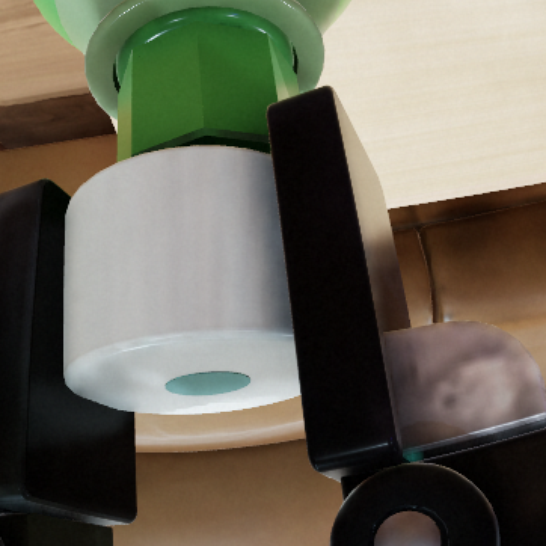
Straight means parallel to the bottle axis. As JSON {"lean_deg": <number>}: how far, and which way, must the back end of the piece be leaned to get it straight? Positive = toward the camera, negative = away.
{"lean_deg": 2}
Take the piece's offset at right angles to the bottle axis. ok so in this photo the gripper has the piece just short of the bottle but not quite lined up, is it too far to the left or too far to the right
too far to the left
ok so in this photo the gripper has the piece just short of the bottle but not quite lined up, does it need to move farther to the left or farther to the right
farther to the right
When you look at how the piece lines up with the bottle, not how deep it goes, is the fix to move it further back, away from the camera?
Yes
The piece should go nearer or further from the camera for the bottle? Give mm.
Further, 2.2 mm.
